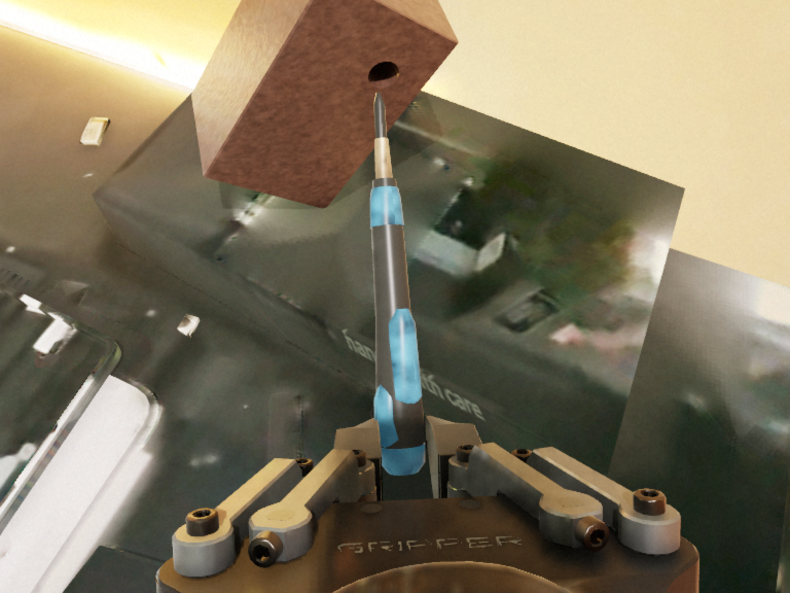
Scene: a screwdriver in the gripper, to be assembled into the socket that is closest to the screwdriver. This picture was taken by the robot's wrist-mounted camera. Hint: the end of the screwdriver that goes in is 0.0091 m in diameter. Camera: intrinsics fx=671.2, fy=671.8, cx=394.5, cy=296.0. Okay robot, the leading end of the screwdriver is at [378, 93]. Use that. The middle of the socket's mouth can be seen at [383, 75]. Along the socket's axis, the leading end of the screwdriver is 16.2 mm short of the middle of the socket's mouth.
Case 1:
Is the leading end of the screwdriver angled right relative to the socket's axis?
Yes
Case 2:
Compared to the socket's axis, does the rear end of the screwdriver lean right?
No
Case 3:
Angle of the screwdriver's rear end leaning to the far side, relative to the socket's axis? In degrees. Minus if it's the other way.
27
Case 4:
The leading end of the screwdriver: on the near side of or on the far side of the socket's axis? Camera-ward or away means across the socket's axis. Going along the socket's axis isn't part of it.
Near side
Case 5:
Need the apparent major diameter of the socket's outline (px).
33
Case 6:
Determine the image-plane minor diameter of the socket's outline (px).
25
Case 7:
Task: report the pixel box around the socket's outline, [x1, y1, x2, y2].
[368, 61, 399, 88]
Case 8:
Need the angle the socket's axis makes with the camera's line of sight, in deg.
41
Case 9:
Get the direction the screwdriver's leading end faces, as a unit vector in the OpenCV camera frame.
[-0.07, -1.00, 0.05]
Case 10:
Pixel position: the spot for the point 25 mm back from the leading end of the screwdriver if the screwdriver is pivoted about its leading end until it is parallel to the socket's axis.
[397, 144]
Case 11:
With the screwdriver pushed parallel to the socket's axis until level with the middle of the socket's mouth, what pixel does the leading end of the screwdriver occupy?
[367, 63]
